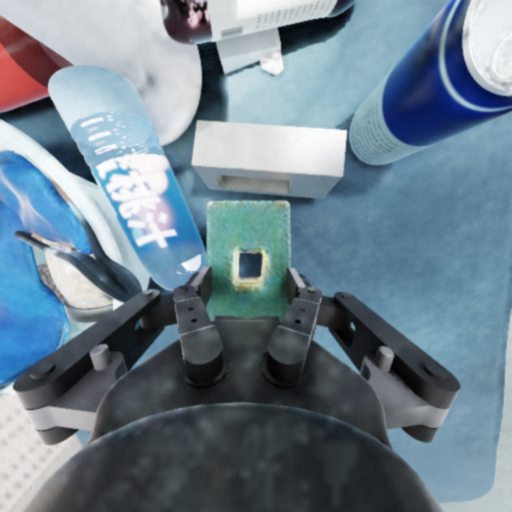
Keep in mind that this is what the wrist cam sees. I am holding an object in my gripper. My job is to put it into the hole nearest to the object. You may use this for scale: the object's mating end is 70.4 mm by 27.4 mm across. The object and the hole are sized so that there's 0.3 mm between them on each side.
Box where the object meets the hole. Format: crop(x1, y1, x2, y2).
crop(140, 80, 390, 330)
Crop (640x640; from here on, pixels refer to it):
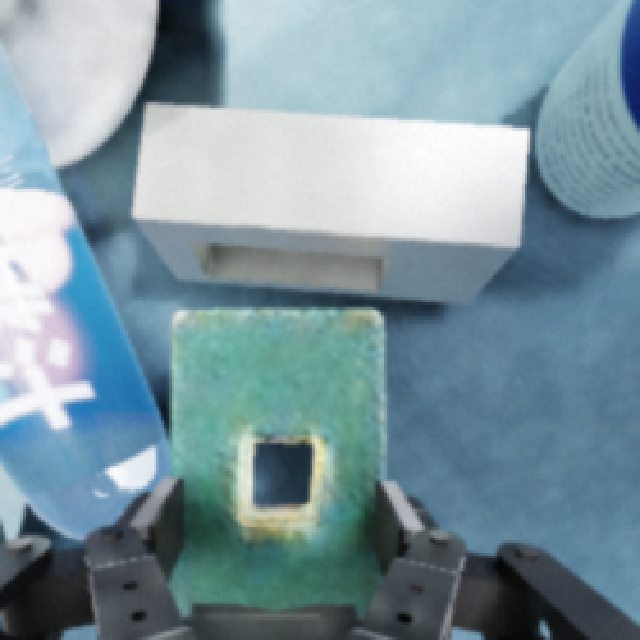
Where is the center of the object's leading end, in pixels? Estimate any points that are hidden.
(279, 317)
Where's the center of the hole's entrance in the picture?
(290, 268)
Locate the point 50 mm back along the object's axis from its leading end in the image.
(280, 459)
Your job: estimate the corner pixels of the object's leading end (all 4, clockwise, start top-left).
(175, 306), (381, 306), (367, 326), (193, 326)
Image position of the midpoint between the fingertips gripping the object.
(279, 507)
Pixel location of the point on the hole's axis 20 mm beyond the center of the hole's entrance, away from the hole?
(284, 320)
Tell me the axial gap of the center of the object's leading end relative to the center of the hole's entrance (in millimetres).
23 mm
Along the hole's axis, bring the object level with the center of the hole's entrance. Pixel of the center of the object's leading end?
(286, 254)
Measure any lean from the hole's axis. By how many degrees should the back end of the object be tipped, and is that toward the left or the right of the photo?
6°, toward the left.
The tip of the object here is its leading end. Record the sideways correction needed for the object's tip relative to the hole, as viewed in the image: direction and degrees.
Right, 6°
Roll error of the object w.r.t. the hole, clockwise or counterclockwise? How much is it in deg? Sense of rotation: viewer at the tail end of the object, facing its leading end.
clockwise, 3°
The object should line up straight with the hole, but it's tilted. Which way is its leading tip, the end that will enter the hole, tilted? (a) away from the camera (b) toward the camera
b
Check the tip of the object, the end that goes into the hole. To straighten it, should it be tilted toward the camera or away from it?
Away from it
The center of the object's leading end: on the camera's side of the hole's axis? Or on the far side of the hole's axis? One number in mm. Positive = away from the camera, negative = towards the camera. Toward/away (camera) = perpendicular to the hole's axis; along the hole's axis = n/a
-10
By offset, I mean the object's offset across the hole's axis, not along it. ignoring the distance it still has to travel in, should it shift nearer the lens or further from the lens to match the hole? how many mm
further from the lens, 10 mm
